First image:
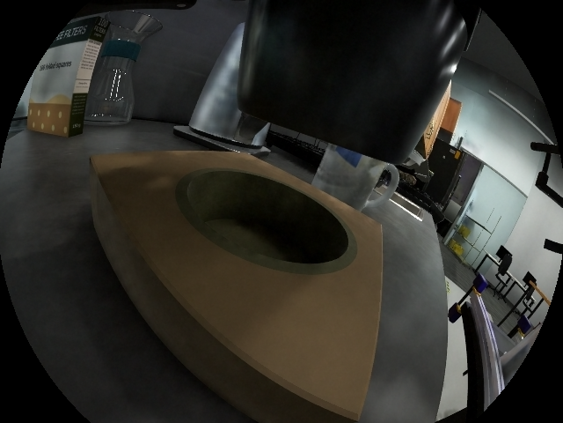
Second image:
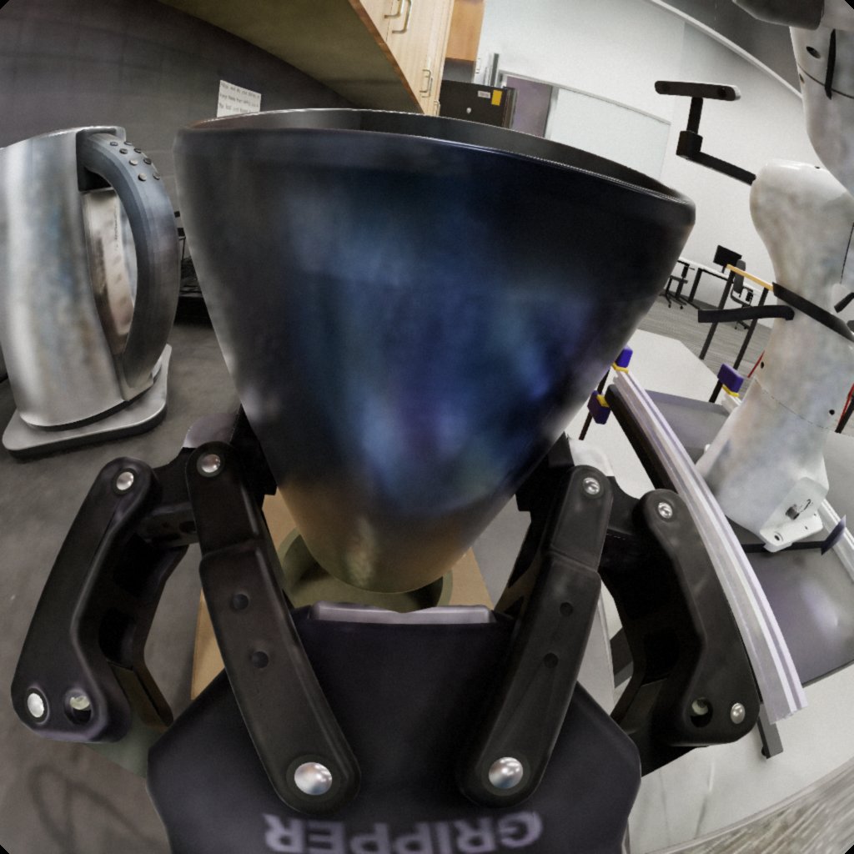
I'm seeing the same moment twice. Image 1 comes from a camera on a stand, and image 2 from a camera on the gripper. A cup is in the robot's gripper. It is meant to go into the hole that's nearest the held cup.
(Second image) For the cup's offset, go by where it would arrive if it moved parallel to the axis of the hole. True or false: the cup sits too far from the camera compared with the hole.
False

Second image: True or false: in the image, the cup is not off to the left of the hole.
True

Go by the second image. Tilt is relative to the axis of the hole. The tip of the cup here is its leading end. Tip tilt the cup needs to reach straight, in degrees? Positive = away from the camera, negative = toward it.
-9.9°

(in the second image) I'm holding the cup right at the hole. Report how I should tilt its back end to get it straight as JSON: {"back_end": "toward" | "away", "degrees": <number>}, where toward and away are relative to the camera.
{"back_end": "away", "degrees": 9.9}
